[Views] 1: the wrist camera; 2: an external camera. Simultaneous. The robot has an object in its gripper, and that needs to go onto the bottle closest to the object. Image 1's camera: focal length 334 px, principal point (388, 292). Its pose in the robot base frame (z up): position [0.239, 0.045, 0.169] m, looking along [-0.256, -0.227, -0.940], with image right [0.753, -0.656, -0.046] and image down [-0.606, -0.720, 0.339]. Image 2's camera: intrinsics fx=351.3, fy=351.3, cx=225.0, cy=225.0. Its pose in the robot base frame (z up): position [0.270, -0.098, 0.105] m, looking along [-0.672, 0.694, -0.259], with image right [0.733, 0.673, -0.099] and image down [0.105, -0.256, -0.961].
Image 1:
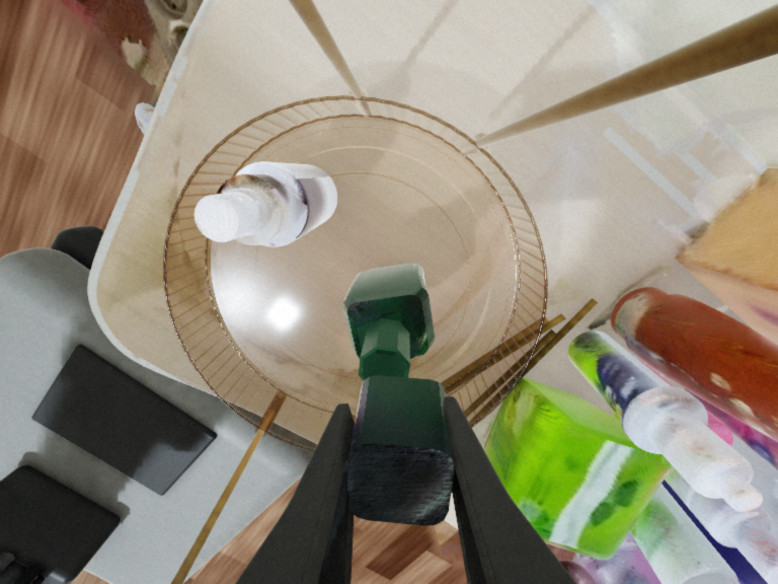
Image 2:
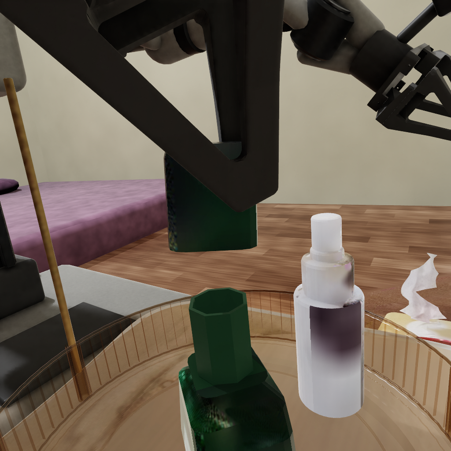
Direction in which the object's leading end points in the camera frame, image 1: [0.05, -0.27, 0.96]

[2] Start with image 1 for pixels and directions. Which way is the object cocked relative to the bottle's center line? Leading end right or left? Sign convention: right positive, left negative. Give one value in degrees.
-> 1

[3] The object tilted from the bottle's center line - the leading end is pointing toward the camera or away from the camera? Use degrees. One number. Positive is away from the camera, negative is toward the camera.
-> 4

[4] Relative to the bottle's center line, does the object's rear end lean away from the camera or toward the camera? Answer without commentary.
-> Toward
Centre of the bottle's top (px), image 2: (218, 300)
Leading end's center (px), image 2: (212, 237)
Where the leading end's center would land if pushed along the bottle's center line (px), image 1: (402, 369)
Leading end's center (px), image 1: (401, 412)
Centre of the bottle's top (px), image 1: (384, 369)
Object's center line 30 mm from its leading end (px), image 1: (399, 480)

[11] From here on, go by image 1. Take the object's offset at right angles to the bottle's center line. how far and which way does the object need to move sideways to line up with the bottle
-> 7.9 mm left

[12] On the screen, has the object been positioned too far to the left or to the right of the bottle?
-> It has been positioned too far to the right.
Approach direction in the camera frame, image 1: [0.05, -0.34, 0.94]
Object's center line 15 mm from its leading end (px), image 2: (211, 194)
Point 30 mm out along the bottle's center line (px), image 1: (379, 416)
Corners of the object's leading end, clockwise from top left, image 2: (175, 228), (249, 225), (260, 248), (166, 253)

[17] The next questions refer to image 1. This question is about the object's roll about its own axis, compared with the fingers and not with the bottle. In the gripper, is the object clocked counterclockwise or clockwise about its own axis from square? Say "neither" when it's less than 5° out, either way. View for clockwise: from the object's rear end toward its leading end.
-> Clockwise
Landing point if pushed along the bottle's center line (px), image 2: (221, 310)
